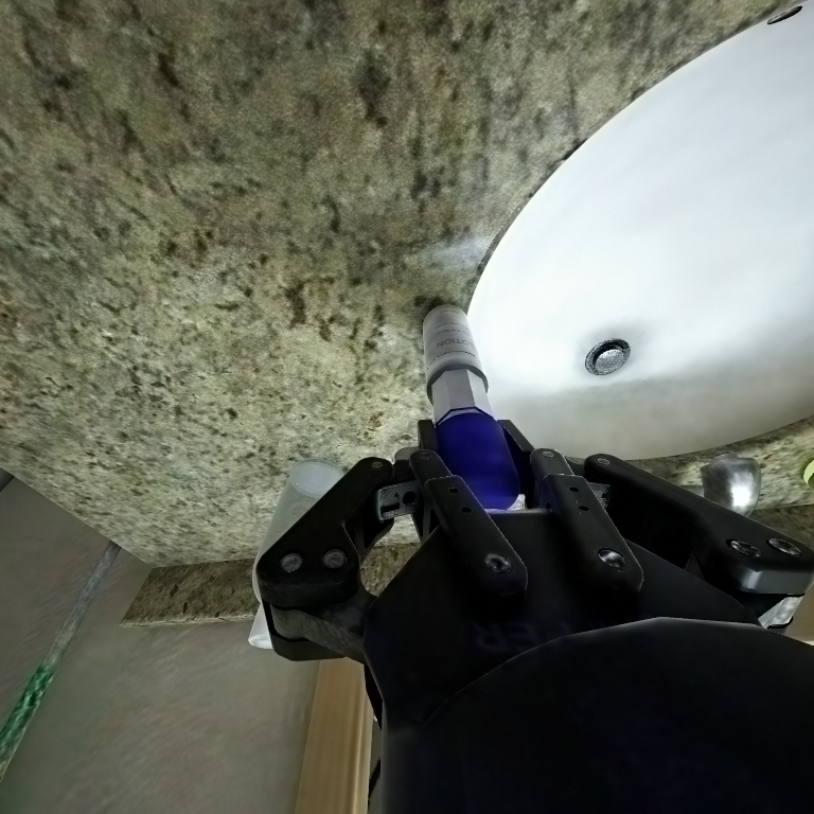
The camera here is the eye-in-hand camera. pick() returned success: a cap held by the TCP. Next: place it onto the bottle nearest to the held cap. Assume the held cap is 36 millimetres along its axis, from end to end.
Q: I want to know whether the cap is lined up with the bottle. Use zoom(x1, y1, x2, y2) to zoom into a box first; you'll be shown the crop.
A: zoom(380, 400, 520, 540)
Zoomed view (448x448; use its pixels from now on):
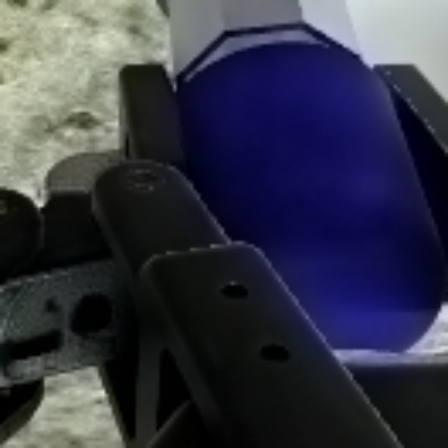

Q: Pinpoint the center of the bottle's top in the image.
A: (269, 96)

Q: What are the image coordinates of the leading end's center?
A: (276, 131)

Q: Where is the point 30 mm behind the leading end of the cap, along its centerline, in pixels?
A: (312, 289)

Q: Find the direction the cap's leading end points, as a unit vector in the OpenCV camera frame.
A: [-0.01, -0.62, 0.78]

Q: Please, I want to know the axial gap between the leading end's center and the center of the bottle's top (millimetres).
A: 3 mm

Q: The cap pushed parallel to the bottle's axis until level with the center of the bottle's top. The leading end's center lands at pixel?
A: (273, 117)

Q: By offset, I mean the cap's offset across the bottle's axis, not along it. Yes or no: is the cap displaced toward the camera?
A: No

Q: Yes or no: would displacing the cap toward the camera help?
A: Yes

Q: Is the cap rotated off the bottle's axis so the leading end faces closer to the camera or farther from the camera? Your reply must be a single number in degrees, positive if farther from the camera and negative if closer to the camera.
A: 1

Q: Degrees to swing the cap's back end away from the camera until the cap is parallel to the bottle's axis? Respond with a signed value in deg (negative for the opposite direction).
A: 1
